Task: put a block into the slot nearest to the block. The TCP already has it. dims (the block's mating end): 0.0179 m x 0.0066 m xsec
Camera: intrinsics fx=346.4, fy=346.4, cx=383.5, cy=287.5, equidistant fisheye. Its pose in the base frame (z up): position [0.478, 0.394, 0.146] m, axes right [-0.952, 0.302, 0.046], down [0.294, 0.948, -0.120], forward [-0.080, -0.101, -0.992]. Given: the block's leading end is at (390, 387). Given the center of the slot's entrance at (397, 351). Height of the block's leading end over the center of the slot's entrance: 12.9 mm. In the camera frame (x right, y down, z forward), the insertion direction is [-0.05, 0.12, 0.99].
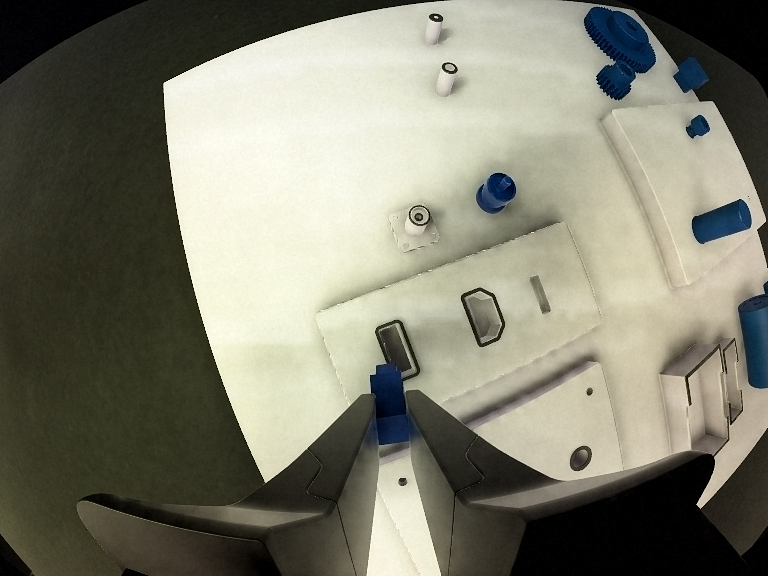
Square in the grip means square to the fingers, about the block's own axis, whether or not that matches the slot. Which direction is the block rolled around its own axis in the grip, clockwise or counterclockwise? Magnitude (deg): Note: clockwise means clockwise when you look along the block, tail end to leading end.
Counterclockwise, 6°
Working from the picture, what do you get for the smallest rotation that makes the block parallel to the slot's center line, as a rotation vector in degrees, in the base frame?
[17, -8, 0]
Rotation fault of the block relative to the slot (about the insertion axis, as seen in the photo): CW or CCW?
CW
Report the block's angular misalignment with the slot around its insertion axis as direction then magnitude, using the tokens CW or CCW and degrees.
CW 10
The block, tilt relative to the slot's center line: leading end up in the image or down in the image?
Up
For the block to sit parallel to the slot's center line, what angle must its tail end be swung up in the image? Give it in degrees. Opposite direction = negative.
19
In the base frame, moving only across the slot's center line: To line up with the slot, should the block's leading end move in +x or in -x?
-x
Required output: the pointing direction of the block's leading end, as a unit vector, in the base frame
[-0.13, -0.30, -0.95]
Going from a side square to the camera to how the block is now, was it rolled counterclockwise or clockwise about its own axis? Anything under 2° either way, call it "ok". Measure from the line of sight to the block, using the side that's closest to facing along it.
Counterclockwise
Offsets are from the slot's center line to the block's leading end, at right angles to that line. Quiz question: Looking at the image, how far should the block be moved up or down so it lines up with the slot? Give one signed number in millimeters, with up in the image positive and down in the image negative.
+12 mm
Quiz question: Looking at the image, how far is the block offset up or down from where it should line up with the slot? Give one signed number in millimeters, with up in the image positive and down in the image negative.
-12 mm
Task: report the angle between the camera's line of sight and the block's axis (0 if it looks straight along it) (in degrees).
28°
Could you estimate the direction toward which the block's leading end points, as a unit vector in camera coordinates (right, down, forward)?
[-0.01, -0.21, 0.98]
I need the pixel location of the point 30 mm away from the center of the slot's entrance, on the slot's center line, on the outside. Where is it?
(406, 357)
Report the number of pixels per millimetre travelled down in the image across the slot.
2.6
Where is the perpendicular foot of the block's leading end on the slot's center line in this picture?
(401, 353)
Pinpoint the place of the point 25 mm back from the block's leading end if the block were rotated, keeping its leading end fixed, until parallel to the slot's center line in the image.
(396, 401)
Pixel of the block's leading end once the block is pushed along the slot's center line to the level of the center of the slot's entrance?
(388, 381)
